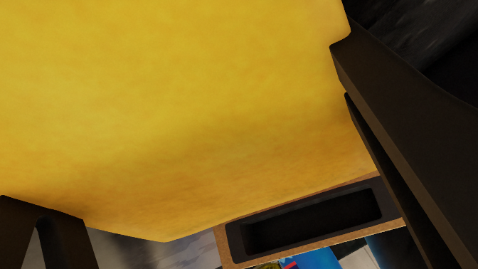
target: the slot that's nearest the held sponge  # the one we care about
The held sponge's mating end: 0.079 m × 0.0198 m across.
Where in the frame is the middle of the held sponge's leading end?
x=259, y=182
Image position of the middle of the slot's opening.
x=304, y=221
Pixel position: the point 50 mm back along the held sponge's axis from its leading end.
x=178, y=124
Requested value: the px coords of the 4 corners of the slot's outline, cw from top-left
x=237, y=223, x=369, y=182, x=383, y=218, x=246, y=256
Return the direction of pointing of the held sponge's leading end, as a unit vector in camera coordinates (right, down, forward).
[0.48, 0.32, 0.82]
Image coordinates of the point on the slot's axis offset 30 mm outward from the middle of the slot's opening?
x=291, y=220
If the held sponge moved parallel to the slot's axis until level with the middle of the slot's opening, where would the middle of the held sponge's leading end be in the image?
x=319, y=202
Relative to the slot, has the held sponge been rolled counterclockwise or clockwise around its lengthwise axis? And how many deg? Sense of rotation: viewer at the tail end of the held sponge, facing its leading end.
Counterclockwise, 1°
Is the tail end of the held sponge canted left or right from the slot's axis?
Left
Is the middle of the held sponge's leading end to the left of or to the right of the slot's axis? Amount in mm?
Right, 9 mm
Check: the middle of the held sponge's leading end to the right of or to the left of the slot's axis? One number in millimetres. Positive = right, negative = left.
+9
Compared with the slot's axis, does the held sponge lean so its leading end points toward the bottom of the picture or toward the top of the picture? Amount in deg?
Down, 9°
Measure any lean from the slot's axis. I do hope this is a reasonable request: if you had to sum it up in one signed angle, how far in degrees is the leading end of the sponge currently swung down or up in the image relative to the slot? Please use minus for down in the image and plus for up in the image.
-9°
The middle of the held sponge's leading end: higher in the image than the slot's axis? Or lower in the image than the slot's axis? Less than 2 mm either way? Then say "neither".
Higher
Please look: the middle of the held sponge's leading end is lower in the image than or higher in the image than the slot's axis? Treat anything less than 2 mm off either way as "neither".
Higher
